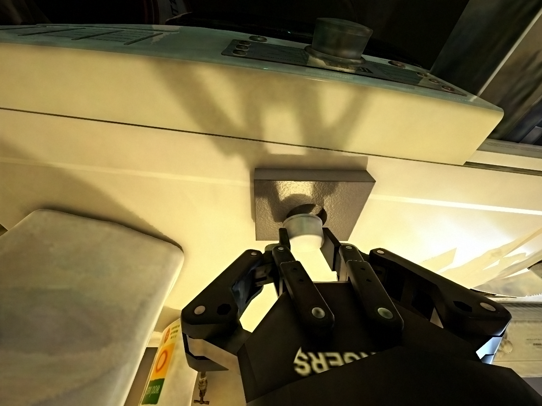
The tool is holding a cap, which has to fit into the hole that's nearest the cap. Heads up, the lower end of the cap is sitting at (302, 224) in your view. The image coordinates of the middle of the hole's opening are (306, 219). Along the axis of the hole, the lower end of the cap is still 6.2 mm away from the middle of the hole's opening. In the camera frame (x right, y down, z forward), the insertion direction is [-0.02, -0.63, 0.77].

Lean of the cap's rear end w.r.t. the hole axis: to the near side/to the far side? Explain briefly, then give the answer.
Leading end at (302, 224)
20 mm back along its center line: (304, 244)
If it were straight, that would be at (305, 241)
The difference has a component of 2.7 px to the far side
At about 0.71 px/mm, that's 2.7 / 0.71 = 3.8 mm
Its rear end leans asin(3.8 / 20) = 11° that way, so its leading end points to the near side
Answer: far side
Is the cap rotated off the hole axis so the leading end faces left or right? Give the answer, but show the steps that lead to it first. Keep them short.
Leading end at (302, 224)
20 mm back along its center line: (304, 244)
If it were straight, that would be at (305, 241)
The difference has a component of 1.6 px left
At about 1.15 px/mm, that's 1.6 / 1.15 = 1.4 mm
Its rear end leans asin(1.4 / 20) = 4° that way, so its leading end points right
Answer: right
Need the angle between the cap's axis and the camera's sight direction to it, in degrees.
59°
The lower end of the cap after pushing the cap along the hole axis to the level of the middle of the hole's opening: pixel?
(301, 220)
